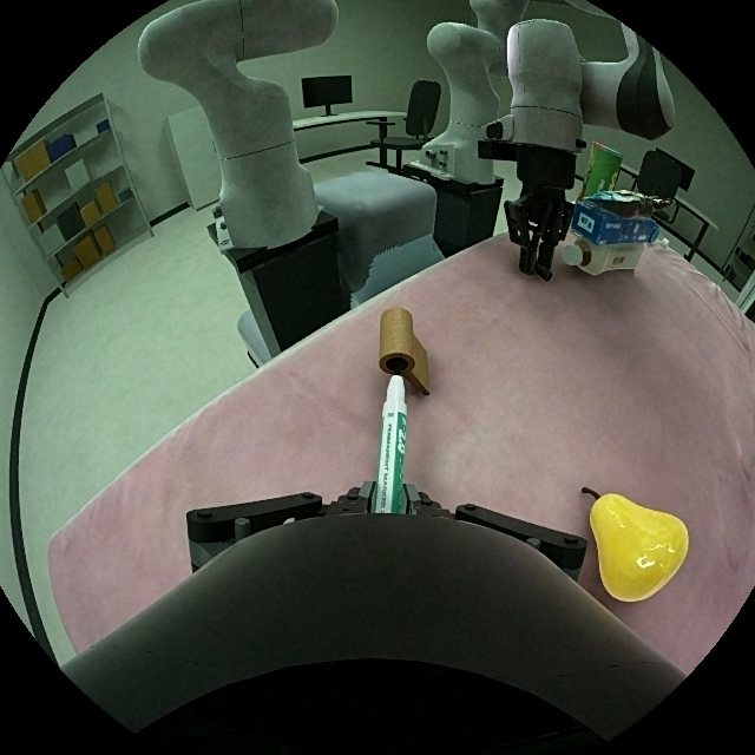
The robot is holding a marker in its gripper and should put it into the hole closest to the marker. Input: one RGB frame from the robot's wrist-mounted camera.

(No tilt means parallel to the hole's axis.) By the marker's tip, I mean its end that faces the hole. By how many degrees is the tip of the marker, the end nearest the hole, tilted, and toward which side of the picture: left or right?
3° to the right

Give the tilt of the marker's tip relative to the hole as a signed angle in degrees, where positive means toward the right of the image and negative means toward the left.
+3°
